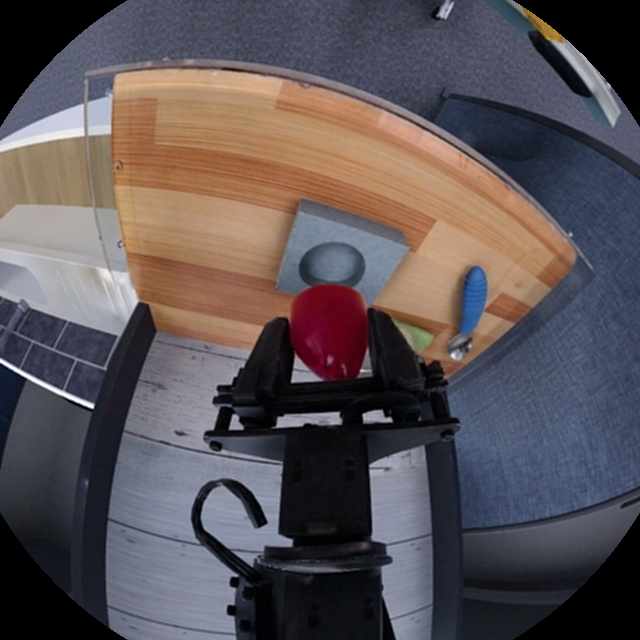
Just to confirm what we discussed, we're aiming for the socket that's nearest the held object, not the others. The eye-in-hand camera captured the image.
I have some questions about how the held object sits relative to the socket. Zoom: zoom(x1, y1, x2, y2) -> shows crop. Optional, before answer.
zoom(210, 170, 450, 410)
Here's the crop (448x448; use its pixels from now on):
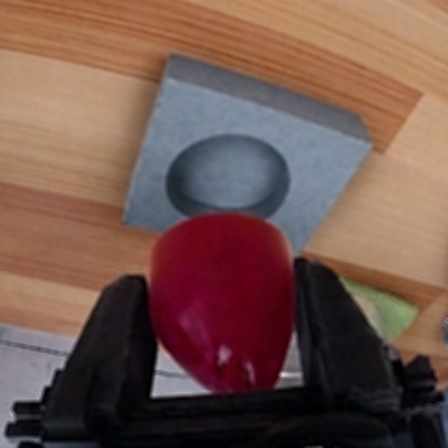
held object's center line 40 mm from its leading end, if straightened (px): [223, 383]
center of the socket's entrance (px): [228, 185]
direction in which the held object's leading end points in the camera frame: [-0.02, -0.80, 0.59]
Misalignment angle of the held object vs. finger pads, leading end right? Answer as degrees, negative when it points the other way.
0
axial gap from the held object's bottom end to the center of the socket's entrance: 34.2 mm
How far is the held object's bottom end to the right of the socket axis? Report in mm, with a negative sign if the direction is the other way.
-3.2
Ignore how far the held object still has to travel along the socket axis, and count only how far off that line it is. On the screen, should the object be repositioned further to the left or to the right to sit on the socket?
It should be repositioned further to the right.
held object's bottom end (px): [220, 261]
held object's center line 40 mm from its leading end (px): [226, 386]
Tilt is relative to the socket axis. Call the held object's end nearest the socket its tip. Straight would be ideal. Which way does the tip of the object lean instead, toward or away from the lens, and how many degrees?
Toward the lens, 3°
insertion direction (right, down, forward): [0.00, -0.77, 0.63]
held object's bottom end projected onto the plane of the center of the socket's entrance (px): [218, 187]
